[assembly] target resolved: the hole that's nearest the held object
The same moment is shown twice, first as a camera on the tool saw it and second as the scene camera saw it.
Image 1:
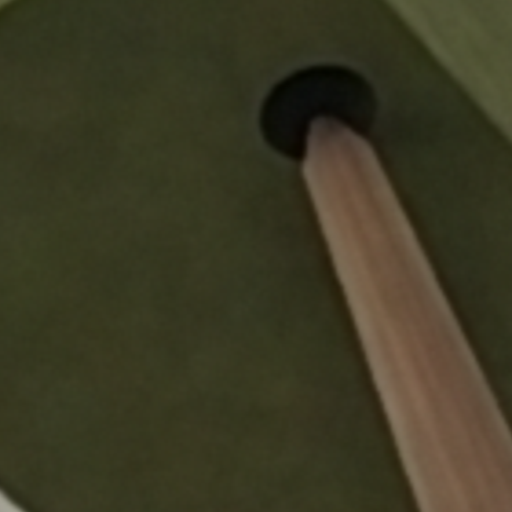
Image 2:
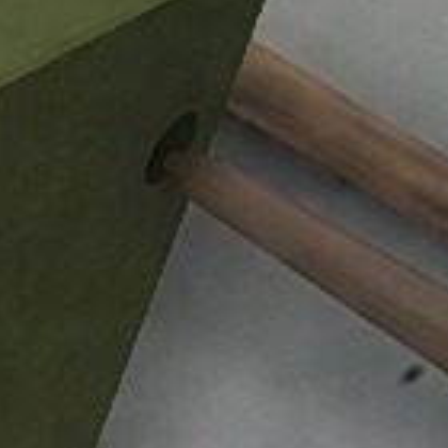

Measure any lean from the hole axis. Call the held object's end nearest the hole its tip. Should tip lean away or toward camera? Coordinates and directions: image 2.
away
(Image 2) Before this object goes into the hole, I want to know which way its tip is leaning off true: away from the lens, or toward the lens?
Toward the lens
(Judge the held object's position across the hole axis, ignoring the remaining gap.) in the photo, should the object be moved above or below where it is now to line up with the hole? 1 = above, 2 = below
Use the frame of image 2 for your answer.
1
